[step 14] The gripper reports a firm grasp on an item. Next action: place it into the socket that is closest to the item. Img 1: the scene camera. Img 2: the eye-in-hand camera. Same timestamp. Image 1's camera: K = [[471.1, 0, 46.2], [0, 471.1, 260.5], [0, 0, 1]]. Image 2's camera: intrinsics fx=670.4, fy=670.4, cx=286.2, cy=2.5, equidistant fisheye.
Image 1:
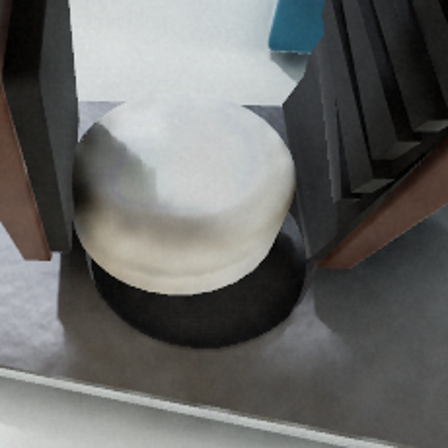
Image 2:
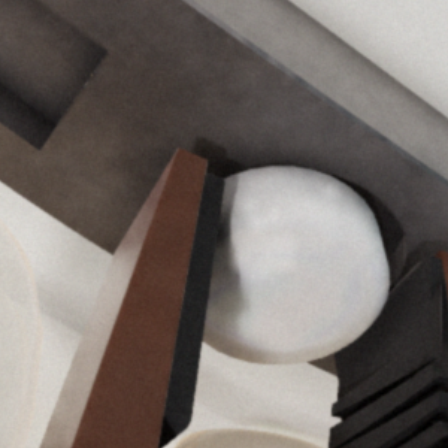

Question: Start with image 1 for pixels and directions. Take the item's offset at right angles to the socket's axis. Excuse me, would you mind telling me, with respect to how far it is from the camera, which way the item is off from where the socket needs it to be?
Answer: Too far from the camera
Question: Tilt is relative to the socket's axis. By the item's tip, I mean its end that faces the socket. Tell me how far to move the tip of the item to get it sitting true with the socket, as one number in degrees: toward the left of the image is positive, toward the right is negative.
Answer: -4°
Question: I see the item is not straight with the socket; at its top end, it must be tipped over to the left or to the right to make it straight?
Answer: It must be tipped to the left.
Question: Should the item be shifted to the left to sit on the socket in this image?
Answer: No
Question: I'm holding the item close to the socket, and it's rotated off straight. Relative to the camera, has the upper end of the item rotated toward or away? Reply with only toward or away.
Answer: away
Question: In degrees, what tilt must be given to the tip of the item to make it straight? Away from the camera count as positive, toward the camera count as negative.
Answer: +13°
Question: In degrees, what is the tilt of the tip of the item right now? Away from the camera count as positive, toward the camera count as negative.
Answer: -13°
